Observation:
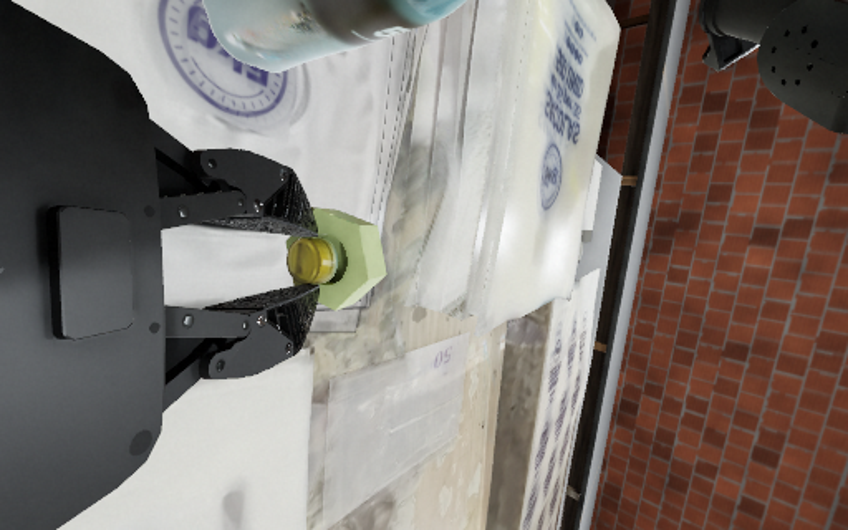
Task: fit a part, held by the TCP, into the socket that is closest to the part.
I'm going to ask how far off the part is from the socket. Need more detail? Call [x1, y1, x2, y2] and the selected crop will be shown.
[230, 190, 400, 360]
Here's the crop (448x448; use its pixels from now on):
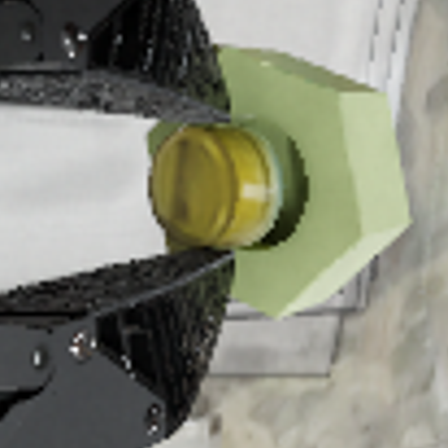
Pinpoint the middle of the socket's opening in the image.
(248, 183)
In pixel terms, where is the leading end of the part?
(235, 186)
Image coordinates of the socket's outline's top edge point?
(238, 115)
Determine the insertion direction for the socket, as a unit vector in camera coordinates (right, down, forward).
[0.34, -0.10, 0.93]
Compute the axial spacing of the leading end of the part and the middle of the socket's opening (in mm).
2.9 mm
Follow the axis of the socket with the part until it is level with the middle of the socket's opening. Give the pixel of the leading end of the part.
(243, 185)
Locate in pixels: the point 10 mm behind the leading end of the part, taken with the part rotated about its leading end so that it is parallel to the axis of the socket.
(206, 190)
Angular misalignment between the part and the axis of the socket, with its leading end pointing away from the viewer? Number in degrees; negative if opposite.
-4
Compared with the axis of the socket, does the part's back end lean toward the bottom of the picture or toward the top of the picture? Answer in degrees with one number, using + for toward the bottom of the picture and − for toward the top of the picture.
-4
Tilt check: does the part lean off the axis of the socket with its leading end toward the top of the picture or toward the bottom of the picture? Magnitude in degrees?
Down, 4°
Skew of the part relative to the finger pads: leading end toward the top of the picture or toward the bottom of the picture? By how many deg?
0°
